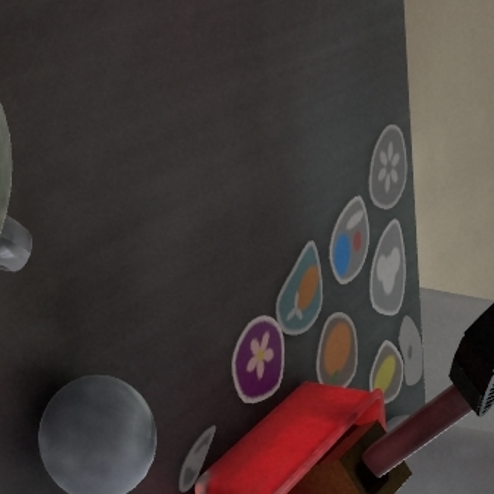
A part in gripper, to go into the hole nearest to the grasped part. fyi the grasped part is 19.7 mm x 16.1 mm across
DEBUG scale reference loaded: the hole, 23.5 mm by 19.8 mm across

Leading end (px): (375, 460)
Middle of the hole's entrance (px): (372, 473)
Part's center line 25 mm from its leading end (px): (401, 441)
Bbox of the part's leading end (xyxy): [362, 444, 389, 477]
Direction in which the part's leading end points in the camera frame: [-0.49, 0.68, 0.54]
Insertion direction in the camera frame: [-0.49, 0.48, 0.73]
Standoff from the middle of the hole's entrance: 4.1 mm
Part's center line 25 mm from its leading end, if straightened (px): (404, 453)
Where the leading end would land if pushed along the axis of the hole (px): (371, 461)
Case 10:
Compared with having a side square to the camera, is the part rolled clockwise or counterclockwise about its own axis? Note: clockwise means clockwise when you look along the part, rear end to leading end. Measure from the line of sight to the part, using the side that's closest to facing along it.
Counterclockwise
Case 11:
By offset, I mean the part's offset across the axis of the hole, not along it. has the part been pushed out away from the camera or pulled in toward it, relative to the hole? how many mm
pushed out away from the camera, 2.2 mm
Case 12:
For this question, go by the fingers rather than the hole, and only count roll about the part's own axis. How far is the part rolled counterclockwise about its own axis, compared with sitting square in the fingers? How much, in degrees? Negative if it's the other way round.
+24
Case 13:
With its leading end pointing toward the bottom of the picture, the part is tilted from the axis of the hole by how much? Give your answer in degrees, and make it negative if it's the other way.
+15
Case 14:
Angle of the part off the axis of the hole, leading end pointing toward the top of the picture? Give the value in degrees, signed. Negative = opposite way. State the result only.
-15
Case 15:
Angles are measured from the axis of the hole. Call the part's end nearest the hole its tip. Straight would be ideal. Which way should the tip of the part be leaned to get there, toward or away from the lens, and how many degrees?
Away from the lens, 5°
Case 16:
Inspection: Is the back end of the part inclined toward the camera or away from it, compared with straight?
The back end is inclined 5° away from the camera.
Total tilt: 16 degrees
